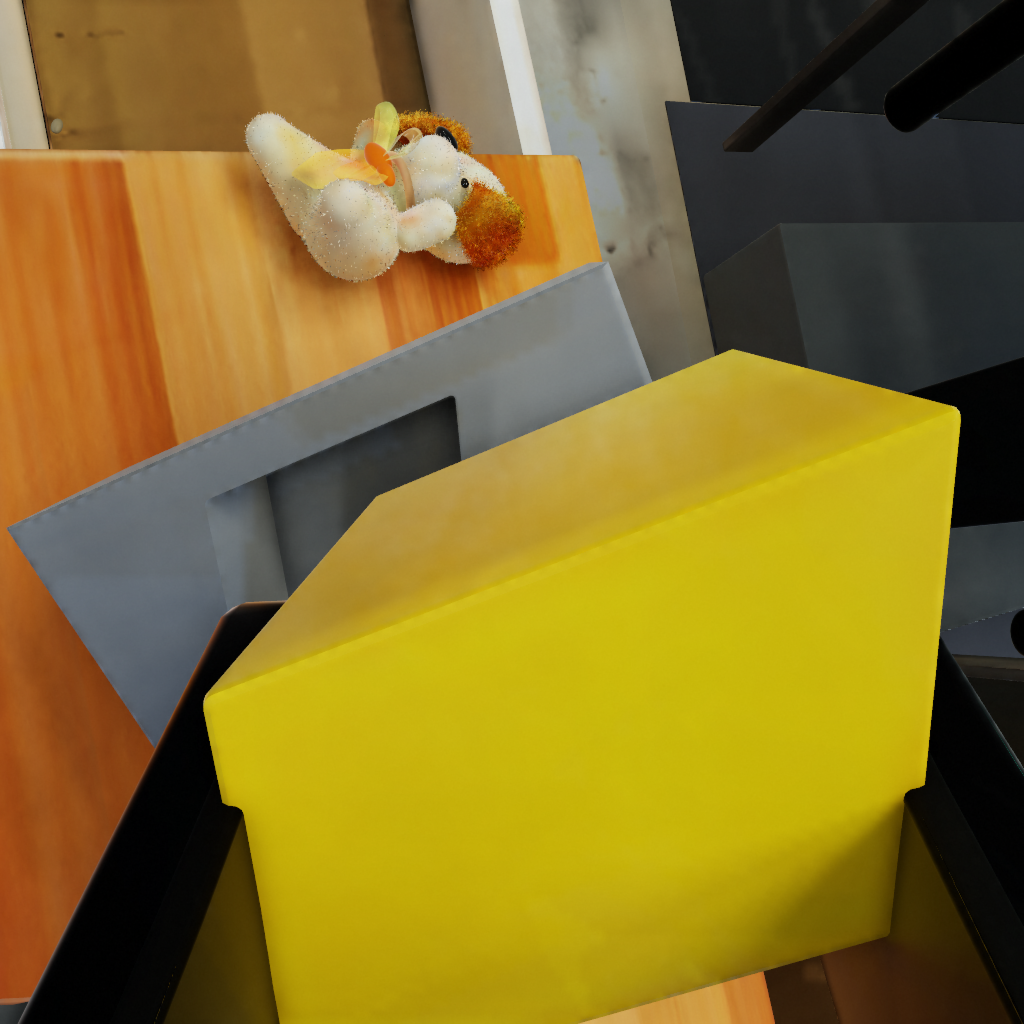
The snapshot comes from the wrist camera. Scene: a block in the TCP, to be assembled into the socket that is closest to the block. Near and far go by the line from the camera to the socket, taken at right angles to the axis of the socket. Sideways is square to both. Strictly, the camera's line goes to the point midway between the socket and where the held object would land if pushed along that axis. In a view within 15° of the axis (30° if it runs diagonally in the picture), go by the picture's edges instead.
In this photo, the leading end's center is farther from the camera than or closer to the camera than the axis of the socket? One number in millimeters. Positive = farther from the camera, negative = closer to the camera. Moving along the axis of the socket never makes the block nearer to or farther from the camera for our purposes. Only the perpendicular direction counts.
-19.6

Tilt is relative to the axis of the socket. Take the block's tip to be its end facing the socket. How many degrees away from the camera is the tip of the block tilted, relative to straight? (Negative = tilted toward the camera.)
2°
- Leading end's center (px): (555, 560)
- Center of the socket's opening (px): (341, 547)
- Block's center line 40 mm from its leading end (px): (565, 817)
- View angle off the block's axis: 20°
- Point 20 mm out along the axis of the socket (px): (299, 607)
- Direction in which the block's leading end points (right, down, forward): [0.04, -0.28, 0.96]
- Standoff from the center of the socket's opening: 27.8 mm
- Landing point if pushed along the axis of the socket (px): (549, 485)
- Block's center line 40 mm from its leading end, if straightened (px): (575, 844)
